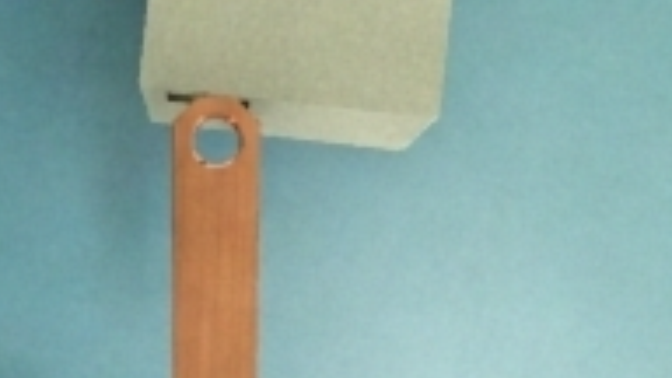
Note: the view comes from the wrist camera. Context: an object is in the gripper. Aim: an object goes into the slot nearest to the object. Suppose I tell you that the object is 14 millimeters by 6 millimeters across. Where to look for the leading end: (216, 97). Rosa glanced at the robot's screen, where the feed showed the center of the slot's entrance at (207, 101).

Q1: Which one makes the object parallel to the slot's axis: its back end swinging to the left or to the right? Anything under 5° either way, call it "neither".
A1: Left

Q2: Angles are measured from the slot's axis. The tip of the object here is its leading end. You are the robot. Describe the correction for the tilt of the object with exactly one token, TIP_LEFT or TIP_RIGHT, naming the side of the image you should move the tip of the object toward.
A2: TIP_RIGHT

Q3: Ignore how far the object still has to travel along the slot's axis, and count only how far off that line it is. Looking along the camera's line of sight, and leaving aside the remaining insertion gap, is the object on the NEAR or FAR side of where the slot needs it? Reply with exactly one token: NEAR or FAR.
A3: NEAR

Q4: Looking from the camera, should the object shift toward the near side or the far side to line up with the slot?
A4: Far side

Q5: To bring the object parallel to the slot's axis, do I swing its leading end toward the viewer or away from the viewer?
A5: Away

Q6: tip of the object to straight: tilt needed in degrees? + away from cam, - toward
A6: +8°

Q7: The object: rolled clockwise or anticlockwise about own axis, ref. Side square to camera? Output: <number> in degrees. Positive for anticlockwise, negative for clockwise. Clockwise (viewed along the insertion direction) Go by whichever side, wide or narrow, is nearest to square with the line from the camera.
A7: -1
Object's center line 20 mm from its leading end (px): (215, 221)
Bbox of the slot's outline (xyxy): [165, 92, 249, 110]
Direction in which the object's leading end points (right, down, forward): [0.01, -0.99, -0.12]
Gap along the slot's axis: 2 mm
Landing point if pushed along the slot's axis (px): (218, 83)
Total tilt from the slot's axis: 10°
